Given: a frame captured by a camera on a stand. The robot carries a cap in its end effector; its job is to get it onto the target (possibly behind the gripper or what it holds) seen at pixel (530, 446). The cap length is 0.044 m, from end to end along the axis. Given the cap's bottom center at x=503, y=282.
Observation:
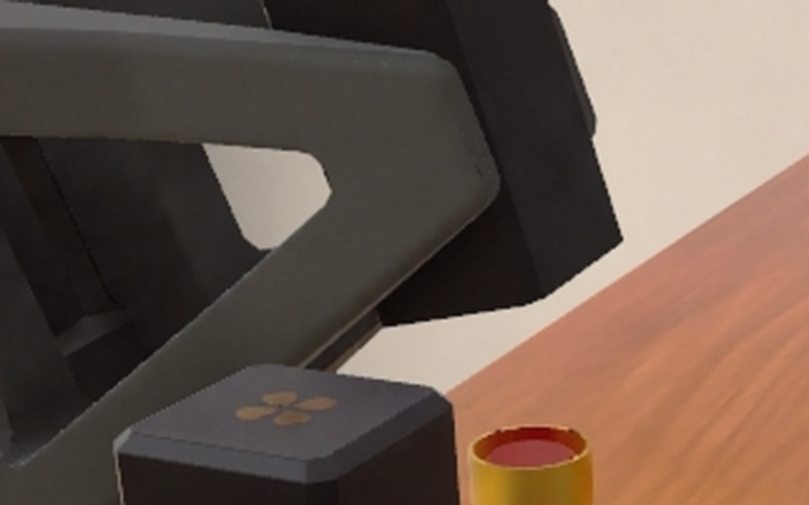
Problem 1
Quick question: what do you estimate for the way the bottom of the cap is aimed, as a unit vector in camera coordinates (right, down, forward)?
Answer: [0.27, 0.90, 0.36]
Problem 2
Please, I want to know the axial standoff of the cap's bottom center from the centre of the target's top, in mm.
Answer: 17.3 mm
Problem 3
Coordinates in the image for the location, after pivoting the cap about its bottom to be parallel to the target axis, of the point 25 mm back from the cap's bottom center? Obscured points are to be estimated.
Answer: x=489, y=40
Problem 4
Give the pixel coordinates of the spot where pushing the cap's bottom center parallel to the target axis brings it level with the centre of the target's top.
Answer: x=512, y=436
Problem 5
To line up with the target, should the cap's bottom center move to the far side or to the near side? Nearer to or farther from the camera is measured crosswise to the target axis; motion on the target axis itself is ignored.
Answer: near side
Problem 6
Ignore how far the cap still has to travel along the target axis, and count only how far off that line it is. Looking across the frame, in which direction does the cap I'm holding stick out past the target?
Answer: To the left.
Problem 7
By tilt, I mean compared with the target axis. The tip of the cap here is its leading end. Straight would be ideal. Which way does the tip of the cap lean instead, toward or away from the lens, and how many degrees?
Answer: Toward the lens, 4°
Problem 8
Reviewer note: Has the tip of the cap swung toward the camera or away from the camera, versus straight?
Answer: The tip has swung 4° toward the camera.
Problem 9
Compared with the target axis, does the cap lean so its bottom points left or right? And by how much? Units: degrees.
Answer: right, 15°
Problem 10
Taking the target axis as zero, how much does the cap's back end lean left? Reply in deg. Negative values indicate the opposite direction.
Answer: 15
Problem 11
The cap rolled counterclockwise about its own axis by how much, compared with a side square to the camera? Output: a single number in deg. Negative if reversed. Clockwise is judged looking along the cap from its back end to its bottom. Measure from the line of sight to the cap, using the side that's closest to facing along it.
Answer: -36
